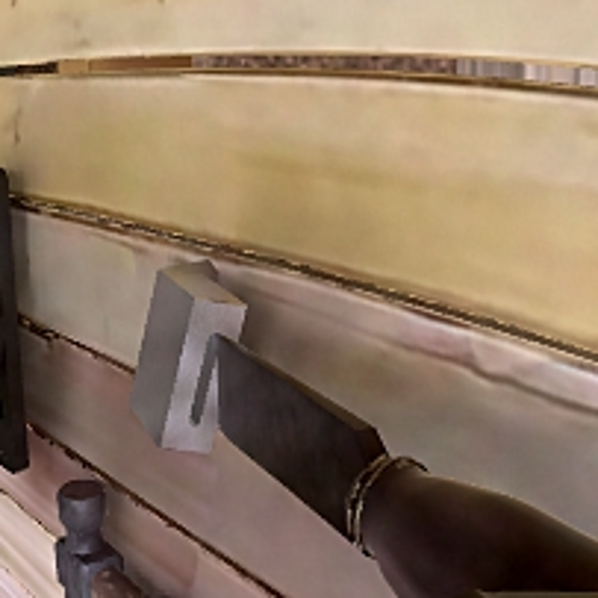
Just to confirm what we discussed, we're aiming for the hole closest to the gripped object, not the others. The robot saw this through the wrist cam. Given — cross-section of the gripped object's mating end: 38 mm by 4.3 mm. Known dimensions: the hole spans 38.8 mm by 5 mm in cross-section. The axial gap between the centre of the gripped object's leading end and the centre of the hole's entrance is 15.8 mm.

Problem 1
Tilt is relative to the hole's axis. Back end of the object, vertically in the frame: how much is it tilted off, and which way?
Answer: 4°, up

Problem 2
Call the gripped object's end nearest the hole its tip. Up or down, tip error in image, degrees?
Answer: Down 4°

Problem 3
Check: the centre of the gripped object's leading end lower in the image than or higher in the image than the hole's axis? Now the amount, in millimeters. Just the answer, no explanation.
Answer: Higher, 5 mm

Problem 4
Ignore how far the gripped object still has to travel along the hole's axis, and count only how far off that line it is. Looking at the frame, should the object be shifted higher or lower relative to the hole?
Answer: Lower

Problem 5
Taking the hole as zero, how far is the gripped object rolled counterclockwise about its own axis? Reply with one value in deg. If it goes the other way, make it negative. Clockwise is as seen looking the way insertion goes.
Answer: 15

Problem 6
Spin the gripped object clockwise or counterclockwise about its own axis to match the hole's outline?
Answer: Clockwise

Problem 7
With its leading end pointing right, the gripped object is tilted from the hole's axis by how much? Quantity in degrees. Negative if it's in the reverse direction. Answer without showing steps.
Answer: -2

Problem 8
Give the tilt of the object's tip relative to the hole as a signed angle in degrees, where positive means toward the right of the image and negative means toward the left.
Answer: -2°
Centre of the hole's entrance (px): (204, 380)
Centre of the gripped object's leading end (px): (218, 381)
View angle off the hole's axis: 28°
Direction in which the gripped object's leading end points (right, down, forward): [-0.33, -0.31, 0.89]
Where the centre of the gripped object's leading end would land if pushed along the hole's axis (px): (204, 367)
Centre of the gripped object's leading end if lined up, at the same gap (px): (218, 394)
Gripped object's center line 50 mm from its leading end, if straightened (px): (270, 434)
